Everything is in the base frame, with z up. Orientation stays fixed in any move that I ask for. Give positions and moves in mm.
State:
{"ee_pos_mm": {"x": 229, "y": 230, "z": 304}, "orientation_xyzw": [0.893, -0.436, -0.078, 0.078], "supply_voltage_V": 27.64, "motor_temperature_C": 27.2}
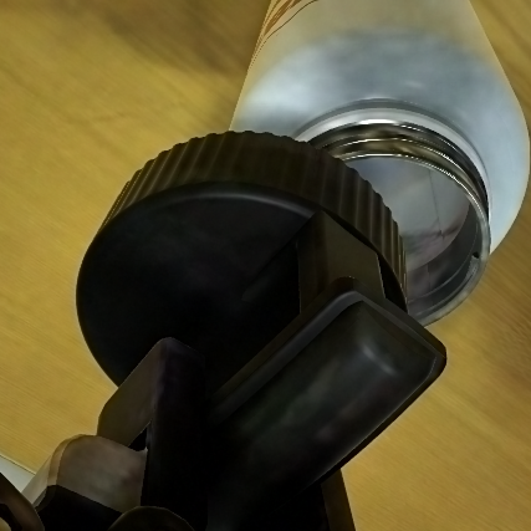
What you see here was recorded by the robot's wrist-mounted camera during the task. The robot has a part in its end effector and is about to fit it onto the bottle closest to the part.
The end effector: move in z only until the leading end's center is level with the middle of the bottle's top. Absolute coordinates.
{"x": 229, "y": 230, "z": 277}

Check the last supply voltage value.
27.64 V

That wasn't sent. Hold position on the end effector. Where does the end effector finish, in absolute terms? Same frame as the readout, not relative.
{"x": 229, "y": 230, "z": 304}
